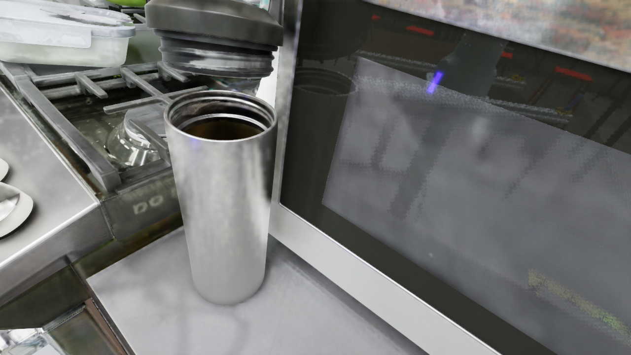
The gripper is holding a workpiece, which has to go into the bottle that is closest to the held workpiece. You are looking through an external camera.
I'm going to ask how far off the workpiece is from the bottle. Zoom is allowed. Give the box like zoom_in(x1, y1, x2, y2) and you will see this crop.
zoom_in(110, 0, 320, 210)
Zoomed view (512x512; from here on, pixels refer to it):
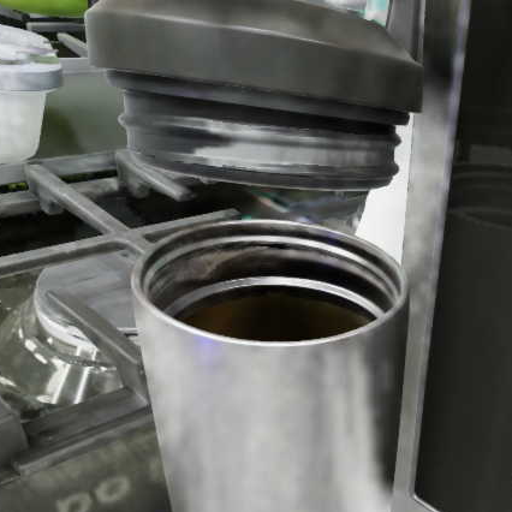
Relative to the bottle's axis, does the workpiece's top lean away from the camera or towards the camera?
away
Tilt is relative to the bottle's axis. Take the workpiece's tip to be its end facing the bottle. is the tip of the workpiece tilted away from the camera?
no
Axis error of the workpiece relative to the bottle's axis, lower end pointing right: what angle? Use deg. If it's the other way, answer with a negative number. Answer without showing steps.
-2
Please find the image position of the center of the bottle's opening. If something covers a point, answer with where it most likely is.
(276, 273)
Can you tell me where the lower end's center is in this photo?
(268, 174)
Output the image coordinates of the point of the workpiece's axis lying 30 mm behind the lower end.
(266, 41)
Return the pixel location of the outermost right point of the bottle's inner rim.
(401, 276)
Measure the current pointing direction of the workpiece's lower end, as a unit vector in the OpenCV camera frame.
[-0.12, 0.91, 0.41]
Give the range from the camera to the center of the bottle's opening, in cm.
20.8 cm
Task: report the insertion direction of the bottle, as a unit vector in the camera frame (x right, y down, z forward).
[-0.16, 0.77, 0.62]
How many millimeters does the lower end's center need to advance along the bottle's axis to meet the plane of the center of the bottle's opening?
27.8 mm
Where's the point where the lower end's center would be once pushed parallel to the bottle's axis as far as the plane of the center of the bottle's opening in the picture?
(273, 272)
